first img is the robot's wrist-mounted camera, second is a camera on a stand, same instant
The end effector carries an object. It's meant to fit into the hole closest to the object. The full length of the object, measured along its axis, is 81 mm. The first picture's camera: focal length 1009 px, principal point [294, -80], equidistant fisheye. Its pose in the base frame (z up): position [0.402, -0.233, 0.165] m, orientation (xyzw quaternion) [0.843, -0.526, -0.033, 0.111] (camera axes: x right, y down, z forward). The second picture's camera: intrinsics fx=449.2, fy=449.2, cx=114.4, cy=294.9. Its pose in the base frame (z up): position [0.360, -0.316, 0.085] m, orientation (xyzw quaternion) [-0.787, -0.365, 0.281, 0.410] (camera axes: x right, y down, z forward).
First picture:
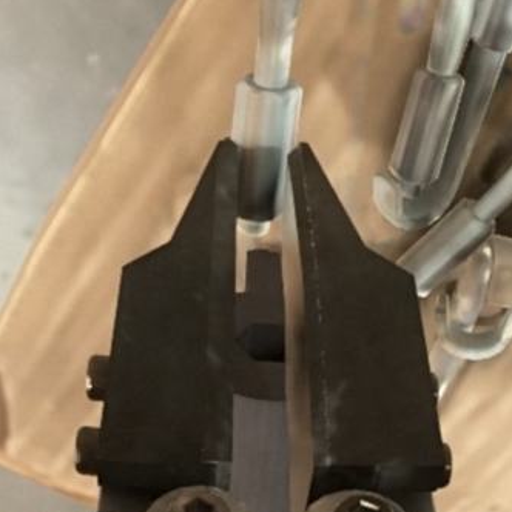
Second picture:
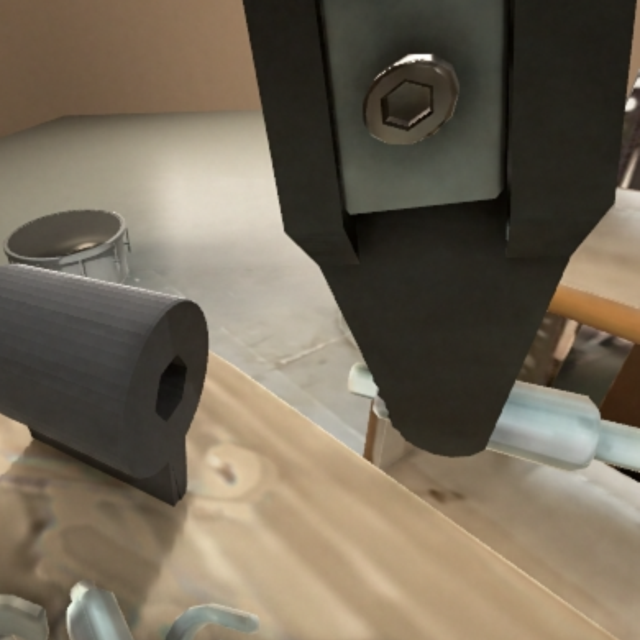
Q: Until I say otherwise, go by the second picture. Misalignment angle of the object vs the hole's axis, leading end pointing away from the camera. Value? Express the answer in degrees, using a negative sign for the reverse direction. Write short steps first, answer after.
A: Leading end at [349, 376]
20 mm back along its center line: [544, 425]
If it were straight, that would be at [543, 426]
The difference has a component of 1.2 px towards the camera
At about 2.67 px/mm, that's 1.2 / 2.67 = 0.4 mm
Its tail end leans asin(0.4 / 20) = 1° that way, so its leading end points away from the camera
So: 1

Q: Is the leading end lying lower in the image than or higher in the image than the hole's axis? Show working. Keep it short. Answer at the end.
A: Leading end at [349, 376], hole at [171, 388]
Gap along the axis ≈ 25.4 mm
Pushed straight in, it lands at [182, 334]
Its miss has a component of 54.8 px up in the image
Scale that way ≈ 5.95 px/mm
Offset = 54.8 / 5.95 = 9.2 mm
So: Higher
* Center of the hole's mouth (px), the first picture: [270, 342]
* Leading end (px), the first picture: [252, 231]
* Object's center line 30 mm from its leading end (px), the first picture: [275, 37]
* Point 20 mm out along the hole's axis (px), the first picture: [283, 238]
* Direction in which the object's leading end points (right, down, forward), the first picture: [-0.12, 0.97, 0.23]
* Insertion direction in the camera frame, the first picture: [-0.10, 0.97, 0.21]
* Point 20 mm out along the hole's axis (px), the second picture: [294, 428]
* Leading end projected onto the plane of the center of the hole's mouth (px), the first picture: [238, 369]

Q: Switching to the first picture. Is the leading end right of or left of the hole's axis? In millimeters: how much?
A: Left, 4.5 mm

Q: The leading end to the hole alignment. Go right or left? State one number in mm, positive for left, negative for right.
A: -4.5
